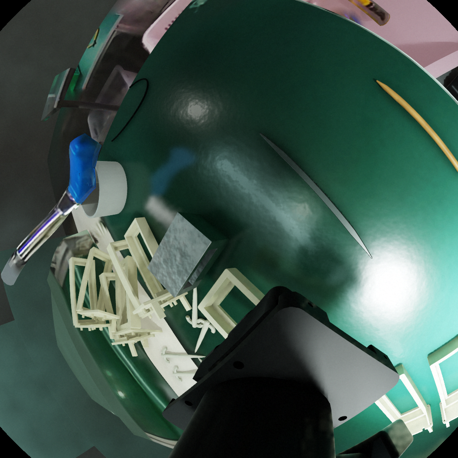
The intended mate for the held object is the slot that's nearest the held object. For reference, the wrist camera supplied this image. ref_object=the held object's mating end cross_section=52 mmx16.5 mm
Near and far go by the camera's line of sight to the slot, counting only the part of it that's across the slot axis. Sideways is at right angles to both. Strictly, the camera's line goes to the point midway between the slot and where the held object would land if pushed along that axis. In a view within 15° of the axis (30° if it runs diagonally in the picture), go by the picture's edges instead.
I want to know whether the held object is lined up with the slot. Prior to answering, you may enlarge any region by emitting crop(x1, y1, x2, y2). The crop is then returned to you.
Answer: crop(170, 200, 280, 310)
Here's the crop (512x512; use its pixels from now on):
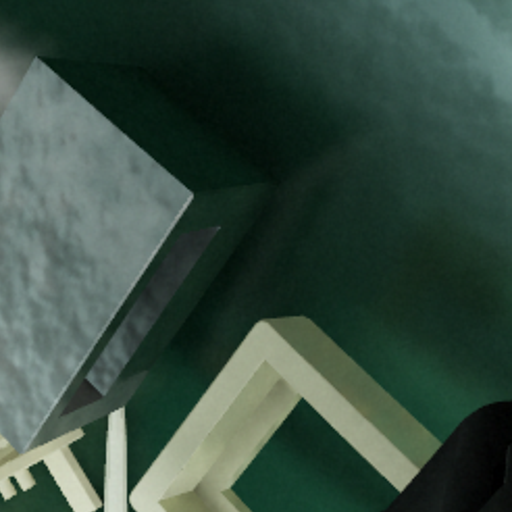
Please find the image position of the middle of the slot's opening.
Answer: [138, 323]
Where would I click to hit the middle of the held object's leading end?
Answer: [212, 408]
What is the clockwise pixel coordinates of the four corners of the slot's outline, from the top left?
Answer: [181, 233], [221, 225], [102, 398], [58, 417]
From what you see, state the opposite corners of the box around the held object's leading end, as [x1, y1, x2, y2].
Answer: [125, 312, 302, 498]
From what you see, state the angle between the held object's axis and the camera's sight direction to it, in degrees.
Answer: 70°
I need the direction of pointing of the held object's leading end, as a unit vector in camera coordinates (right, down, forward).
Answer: [-0.67, -0.58, 0.47]
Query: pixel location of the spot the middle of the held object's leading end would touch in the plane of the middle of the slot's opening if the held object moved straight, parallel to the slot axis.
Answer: [120, 323]
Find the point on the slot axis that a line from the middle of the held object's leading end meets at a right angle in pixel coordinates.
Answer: [226, 404]
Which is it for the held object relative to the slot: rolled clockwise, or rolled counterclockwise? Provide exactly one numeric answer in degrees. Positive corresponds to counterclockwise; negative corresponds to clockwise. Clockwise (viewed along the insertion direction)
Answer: -1
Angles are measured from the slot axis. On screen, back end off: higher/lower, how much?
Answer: Lower, 4°
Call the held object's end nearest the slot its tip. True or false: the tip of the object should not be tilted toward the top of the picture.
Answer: True
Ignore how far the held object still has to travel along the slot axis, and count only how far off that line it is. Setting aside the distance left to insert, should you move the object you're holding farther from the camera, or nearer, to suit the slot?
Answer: Farther
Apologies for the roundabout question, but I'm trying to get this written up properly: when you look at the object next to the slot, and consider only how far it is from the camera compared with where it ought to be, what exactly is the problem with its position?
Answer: It's too close to the camera
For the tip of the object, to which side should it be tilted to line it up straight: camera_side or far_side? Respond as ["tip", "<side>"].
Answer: ["tip", "camera_side"]
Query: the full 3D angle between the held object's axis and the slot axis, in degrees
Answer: 11°
